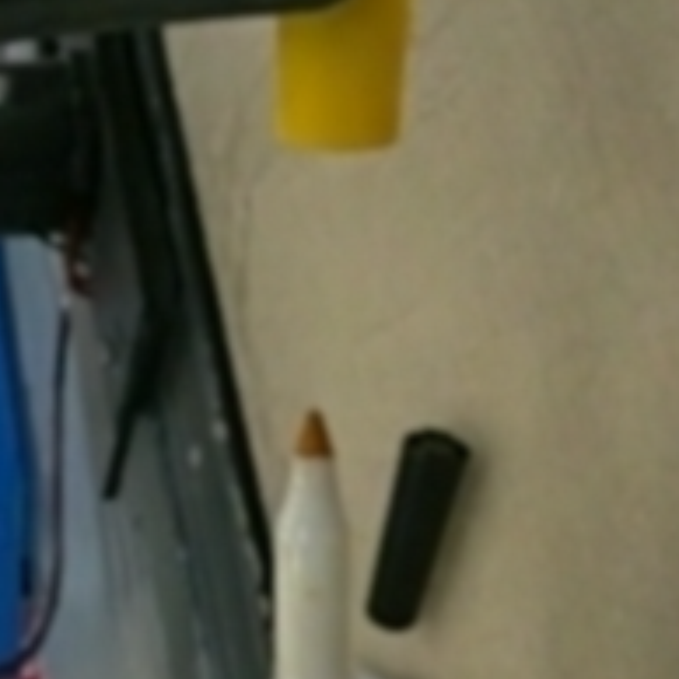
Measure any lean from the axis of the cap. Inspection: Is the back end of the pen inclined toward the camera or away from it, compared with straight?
The back end is inclined 6° toward the camera.
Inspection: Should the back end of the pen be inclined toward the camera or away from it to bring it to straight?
The back end should be inclined 6° away from the camera.
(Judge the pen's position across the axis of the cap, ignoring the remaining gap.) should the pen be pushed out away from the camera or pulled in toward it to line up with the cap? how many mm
pushed out away from the camera, 2 mm
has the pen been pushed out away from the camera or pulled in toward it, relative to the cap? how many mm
pulled in toward the camera, 2 mm
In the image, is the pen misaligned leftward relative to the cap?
Yes
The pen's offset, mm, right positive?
-2 mm
